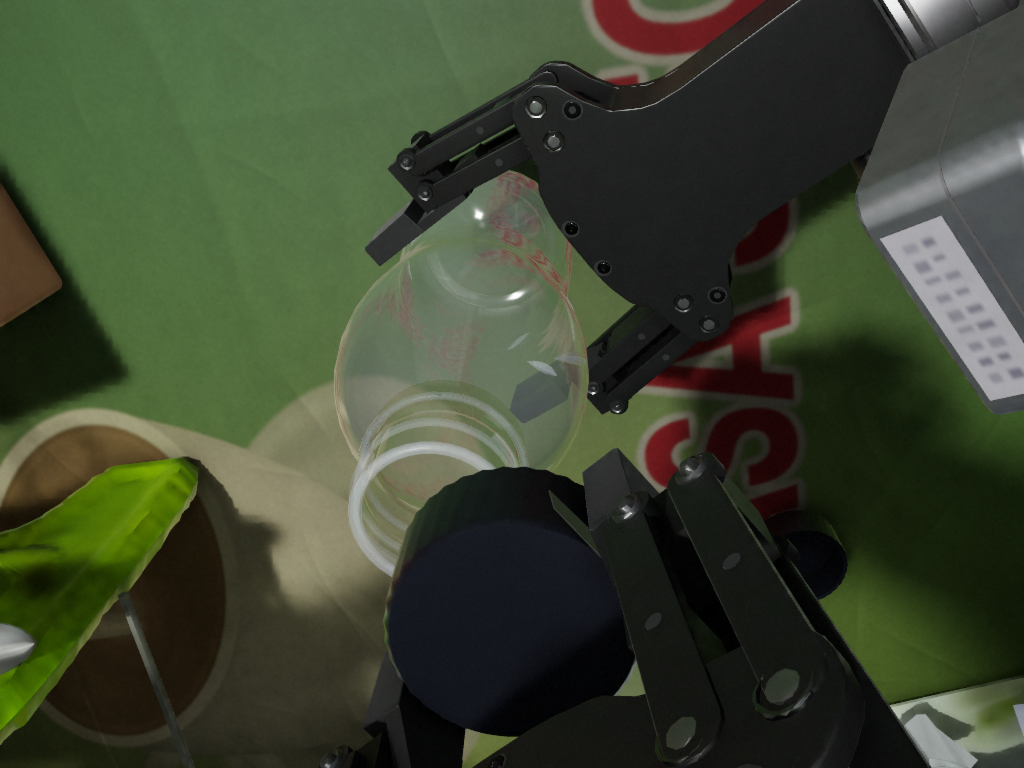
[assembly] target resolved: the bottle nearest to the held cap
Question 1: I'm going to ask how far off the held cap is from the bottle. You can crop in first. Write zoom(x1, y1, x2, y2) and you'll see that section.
zoom(160, 218, 710, 768)
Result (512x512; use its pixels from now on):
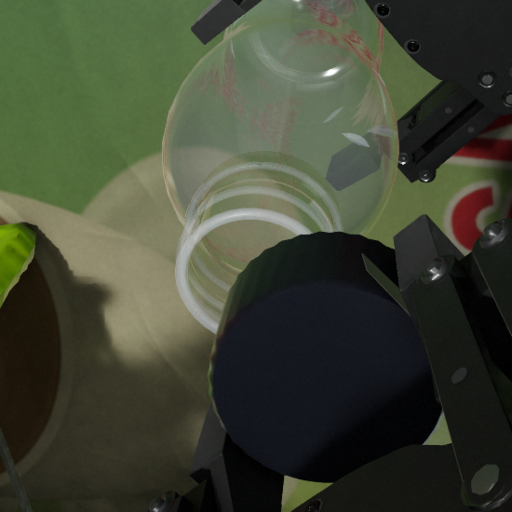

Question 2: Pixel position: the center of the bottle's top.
[253, 282]

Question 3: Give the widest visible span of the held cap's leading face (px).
219 px

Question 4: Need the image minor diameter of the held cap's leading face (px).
189 px

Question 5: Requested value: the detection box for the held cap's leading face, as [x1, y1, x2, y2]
[222, 231, 440, 422]

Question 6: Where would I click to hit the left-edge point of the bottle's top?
[174, 270]

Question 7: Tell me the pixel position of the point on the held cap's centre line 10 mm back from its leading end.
[329, 361]

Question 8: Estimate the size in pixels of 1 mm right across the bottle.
4.8

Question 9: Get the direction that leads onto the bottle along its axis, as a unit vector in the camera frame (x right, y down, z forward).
[0.04, -0.41, 0.91]

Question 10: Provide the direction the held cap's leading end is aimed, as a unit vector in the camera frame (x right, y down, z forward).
[0.02, -0.34, 0.94]

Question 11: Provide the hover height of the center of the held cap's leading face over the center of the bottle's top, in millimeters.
22 mm

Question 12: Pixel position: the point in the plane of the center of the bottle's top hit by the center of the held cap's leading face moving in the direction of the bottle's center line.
[334, 266]

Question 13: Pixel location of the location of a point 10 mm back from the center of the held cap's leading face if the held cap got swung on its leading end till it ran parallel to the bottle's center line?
[328, 365]

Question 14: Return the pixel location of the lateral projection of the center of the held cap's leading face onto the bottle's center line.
[238, 347]

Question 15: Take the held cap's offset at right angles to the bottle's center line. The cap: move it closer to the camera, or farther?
Farther

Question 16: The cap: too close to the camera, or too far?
Too close

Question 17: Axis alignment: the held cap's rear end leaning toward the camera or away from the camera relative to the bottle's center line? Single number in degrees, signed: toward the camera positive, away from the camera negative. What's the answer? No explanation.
+5

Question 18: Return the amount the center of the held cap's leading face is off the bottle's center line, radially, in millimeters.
18 mm

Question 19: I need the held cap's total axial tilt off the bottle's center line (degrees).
5°
